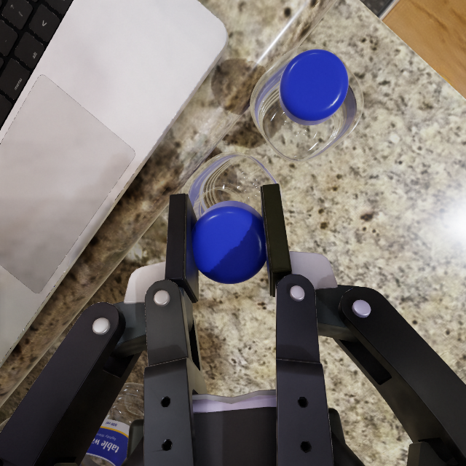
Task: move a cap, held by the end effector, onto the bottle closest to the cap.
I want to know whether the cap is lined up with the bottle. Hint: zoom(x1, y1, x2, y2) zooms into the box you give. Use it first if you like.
zoom(190, 160, 350, 320)
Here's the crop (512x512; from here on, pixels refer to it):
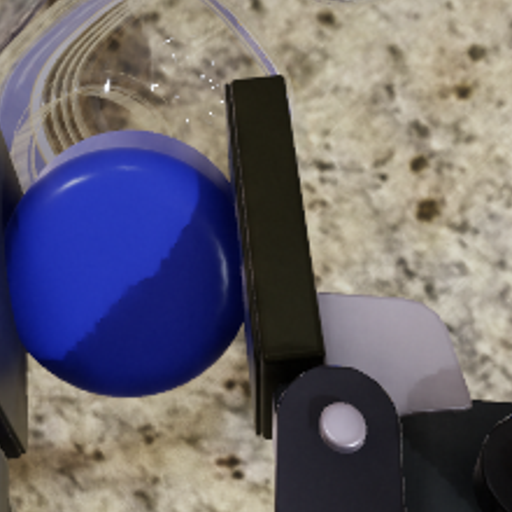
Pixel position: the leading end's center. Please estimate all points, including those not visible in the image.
(131, 246)
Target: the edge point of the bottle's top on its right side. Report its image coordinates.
(162, 175)
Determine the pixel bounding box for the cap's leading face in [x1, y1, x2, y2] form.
[16, 130, 248, 358]
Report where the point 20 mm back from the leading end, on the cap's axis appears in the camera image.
(123, 283)
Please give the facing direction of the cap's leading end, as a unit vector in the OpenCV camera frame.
[0.05, -0.20, 0.98]
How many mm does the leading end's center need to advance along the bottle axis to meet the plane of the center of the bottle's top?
Can't tell exactly from nearly end-on: roughly 20 to 39 mm. A look from the side would settle it.
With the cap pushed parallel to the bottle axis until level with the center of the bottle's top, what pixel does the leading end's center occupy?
(160, 206)
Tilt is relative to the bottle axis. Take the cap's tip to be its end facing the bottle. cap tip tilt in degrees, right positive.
-6
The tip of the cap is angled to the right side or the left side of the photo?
It is angled to the left side.
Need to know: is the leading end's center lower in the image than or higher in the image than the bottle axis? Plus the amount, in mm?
Lower, 5.1 mm
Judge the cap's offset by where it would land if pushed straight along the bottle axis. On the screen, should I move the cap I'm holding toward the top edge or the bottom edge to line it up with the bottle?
top
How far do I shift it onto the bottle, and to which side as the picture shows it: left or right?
12.5 mm to the left
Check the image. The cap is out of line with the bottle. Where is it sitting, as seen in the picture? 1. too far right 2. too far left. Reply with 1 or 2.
1
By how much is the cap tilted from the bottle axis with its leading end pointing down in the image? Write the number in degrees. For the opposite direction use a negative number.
0
